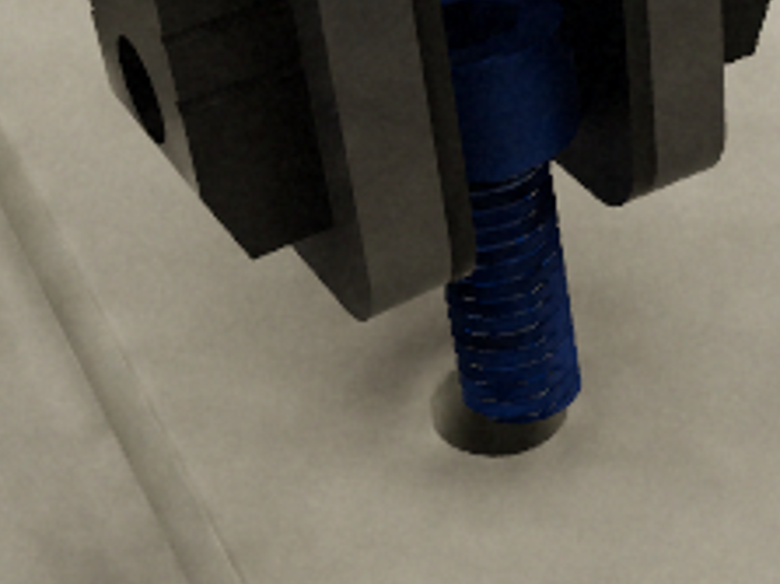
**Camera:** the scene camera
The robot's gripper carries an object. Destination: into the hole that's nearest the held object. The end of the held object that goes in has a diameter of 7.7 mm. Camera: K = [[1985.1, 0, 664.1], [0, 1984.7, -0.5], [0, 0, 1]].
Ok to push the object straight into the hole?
Not yet. Swing the object's rear end 6 deg right and 9 deg towards the camera, pivoting on its bottom. Shift the object 1.6 mm left and 3.3 mm away from the camera. Then guide it straight in.
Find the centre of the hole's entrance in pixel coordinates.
[498, 403]
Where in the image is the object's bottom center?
[522, 390]
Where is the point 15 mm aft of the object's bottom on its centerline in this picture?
[490, 189]
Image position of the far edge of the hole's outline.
[497, 357]
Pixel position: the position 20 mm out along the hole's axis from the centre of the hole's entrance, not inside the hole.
[489, 167]
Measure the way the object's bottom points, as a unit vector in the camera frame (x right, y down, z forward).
[0.10, 0.91, 0.41]
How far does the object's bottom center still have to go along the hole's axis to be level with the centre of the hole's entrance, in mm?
4.3 mm
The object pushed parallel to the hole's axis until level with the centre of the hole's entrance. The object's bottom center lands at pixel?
[523, 438]
